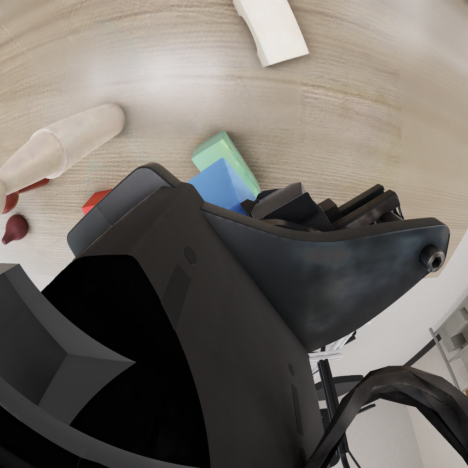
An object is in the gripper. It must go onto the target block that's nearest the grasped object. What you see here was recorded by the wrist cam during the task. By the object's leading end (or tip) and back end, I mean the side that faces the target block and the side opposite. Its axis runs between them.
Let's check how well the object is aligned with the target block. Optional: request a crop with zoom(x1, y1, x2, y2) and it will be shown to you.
zoom(100, 50, 380, 330)
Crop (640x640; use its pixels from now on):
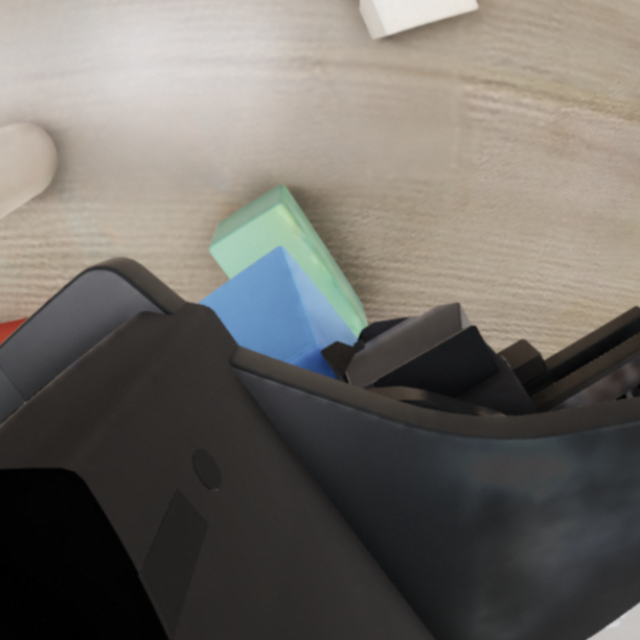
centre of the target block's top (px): (293, 295)
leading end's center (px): (307, 379)
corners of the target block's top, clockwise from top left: (205, 249), (284, 200), (373, 340), (301, 378)
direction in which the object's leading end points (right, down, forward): [-0.20, -0.70, 0.69]
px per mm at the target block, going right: 3.1
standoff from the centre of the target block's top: 73 mm
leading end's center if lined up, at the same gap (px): (299, 431)
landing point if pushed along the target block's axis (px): (298, 257)
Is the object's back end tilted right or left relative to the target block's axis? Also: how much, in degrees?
right, 9°
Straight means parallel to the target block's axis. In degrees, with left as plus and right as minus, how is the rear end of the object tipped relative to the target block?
-9°
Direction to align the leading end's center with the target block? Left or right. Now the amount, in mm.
left, 2 mm
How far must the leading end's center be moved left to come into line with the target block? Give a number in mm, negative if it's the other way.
+2
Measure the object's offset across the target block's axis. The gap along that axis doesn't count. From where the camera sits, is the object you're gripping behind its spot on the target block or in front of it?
In front
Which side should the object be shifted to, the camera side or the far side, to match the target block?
The far side, 13 mm.
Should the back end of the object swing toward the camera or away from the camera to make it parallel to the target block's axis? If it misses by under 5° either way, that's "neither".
toward
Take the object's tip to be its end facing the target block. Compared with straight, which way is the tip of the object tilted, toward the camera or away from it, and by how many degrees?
Toward the camera, 9°
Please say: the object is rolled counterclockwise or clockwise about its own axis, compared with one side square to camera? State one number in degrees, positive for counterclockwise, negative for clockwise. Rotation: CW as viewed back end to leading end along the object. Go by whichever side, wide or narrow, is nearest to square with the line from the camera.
+19
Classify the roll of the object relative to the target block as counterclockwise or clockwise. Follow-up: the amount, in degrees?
counterclockwise, 1°
